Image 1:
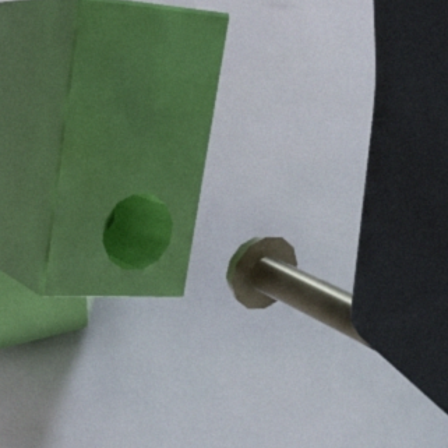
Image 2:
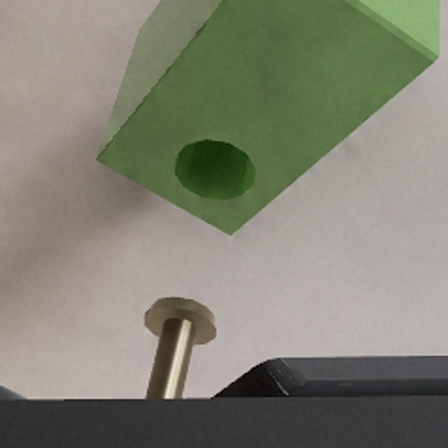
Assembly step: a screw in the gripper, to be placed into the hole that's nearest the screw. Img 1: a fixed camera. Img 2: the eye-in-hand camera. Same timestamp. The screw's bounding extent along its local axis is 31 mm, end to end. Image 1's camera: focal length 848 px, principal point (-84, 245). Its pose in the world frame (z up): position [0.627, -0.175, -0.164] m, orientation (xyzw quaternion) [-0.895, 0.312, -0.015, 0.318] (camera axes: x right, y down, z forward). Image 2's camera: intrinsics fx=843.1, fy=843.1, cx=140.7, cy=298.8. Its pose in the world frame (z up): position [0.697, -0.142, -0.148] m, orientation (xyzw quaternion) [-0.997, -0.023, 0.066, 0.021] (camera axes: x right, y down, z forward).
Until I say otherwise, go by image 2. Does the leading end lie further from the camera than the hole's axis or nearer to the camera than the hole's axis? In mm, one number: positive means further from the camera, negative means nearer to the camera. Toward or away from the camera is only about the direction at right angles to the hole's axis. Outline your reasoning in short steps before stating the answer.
Image 2: leading end at (184, 308), hole at (214, 170)
Image 1: leading end at (249, 266), hole at (138, 232)
Let g be the gap along the axis, d the offset away from image 2's camera, and s the offset to the right in image 2
s ≈ 0.0 mm
In image 2 it looks 19.3 mm out along the axis: 0.71 g + 0.7 d = 19.3
In image 1 it looks -1.2 mm across the axis (down is positive): 0.75 d - 0.66 s = -1.2
Solving: g = 28.8 mm, d = -1.6 mm
So: -1.6
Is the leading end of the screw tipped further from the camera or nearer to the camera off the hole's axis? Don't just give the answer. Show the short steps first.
Leading end at (184, 308)
10 mm back along its center line: (169, 372)
If it were straight, that would be at (170, 368)
The difference has a component of 3.5 px further from the camera
At about 3.87 px/mm, that's 3.5 / 3.87 = 0.9 mm
Its rear end leans asin(0.9 / 10) = 5° that way, so its leading end points nearer to the camera
So: Nearer
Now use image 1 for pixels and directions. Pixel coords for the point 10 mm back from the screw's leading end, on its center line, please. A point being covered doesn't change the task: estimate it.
(303, 292)
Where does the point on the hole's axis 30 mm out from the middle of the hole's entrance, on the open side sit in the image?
(258, 279)
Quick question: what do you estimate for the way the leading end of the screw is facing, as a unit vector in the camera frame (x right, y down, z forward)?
[-0.32, -0.31, 0.90]
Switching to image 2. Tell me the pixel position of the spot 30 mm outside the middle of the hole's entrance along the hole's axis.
(180, 322)
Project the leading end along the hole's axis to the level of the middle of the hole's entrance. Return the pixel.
(215, 163)
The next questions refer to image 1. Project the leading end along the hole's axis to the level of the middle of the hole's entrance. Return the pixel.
(135, 223)
